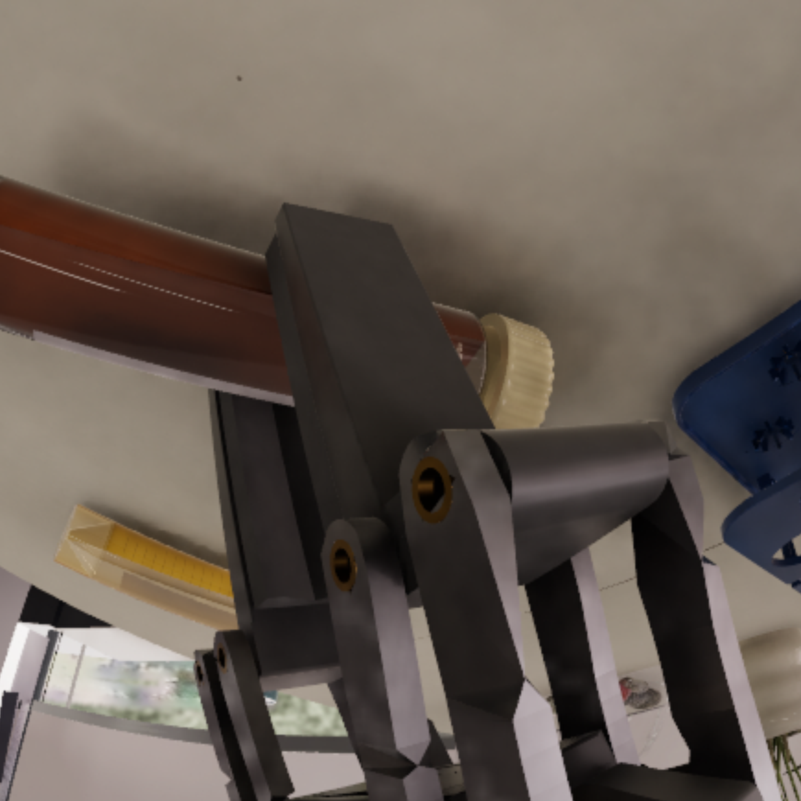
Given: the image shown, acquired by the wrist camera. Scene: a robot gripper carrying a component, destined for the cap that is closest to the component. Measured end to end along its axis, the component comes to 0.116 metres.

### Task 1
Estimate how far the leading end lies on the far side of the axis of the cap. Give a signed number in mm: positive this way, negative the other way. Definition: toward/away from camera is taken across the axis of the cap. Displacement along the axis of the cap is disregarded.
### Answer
0
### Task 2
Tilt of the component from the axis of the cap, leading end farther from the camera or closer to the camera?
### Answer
farther
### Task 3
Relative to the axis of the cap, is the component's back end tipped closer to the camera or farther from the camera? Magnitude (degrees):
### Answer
closer, 11.3 degrees
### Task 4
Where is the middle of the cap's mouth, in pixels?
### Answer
[470, 385]
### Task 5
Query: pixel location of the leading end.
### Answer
[452, 371]
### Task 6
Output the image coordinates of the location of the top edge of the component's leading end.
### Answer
[466, 311]
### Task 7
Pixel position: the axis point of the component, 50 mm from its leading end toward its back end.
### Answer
[230, 320]
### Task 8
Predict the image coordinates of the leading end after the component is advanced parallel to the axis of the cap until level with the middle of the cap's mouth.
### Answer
[472, 377]
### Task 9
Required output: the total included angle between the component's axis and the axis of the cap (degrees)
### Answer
12.5 degrees
